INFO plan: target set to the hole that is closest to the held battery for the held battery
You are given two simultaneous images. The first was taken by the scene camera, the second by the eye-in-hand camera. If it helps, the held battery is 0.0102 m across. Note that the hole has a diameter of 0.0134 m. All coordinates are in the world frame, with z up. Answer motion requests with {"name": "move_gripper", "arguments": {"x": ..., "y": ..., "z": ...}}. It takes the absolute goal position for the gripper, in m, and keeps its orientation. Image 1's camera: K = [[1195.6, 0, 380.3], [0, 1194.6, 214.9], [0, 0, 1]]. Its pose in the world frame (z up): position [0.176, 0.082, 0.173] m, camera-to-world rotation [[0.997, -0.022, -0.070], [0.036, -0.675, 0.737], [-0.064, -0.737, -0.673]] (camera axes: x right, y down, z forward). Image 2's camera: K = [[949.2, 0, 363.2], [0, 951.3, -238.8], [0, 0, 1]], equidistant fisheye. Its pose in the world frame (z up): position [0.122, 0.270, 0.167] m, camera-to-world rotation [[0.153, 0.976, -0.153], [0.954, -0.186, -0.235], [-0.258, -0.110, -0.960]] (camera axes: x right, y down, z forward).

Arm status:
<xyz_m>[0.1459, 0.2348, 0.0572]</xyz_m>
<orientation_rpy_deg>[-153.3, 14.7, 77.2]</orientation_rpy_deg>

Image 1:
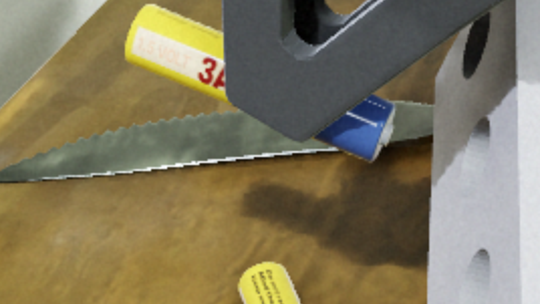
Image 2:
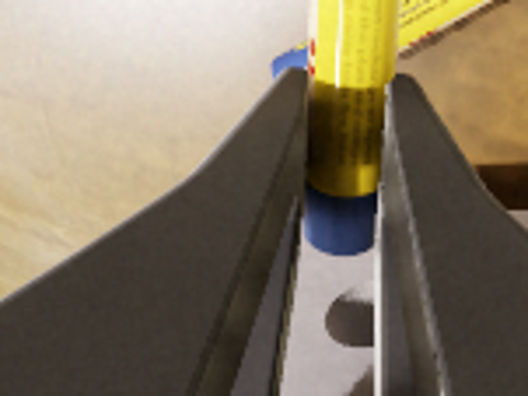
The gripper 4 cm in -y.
{"name": "move_gripper", "arguments": {"x": 0.1459, "y": 0.1948, "z": 0.0572}}
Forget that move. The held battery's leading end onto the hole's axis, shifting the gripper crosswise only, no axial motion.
{"name": "move_gripper", "arguments": {"x": 0.1459, "y": 0.2347, "z": 0.0573}}
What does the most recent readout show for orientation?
[-153.3, 14.7, 77.2]
